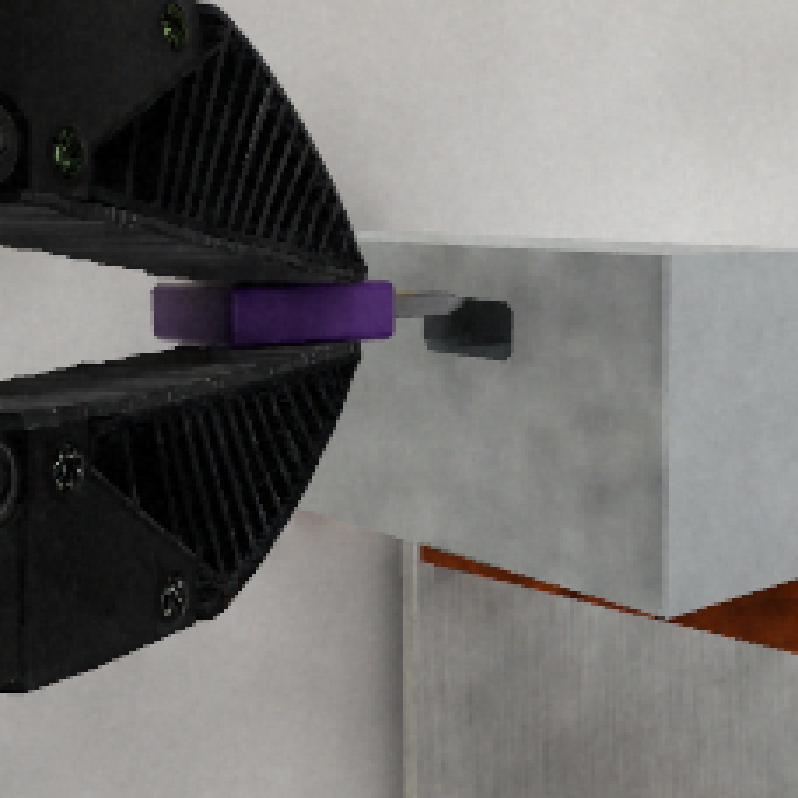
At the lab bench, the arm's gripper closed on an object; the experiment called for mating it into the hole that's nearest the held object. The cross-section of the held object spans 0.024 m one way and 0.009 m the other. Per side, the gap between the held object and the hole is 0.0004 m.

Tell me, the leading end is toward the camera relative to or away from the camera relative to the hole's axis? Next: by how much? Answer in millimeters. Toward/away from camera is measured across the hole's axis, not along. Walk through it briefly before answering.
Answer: Leading end at x=450, y=301, hole at x=466, y=327
Gap along the axis ≈ 4.9 mm
Pushed straight in, it lands at x=474, y=300
Its miss has a component of 10.3 px toward the camera
Scale that way ≈ 3.63 px/mm
Offset = 10.3 / 3.63 = 2.8 mm
=> Toward, 2.8 mm

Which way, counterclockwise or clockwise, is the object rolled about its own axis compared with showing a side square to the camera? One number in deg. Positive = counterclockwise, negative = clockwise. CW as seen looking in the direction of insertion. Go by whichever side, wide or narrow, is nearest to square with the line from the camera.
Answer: -4

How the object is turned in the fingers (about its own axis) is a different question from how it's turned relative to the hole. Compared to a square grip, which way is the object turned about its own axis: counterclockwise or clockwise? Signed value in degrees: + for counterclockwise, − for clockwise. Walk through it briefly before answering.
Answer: Across its leading end, its midline runs from x=450, y=295 to x=450, y=308
Square in the fingers, that would run from x=450, y=295 to x=451, y=308
So it's rolled about 2° clockwise
=> -2

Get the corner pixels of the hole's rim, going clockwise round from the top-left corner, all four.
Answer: x=422, y=294, x=512, y=302, x=512, y=362, x=423, y=350

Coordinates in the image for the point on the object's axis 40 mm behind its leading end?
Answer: x=220, y=313

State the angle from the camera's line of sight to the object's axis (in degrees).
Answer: 54°

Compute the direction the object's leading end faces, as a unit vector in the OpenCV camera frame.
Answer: [0.67, -0.05, 0.74]

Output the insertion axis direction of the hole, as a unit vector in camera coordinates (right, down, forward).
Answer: [0.67, -0.05, 0.74]

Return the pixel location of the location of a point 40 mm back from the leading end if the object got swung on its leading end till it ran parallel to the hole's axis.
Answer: x=220, y=314

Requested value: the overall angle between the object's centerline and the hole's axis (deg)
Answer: 0°
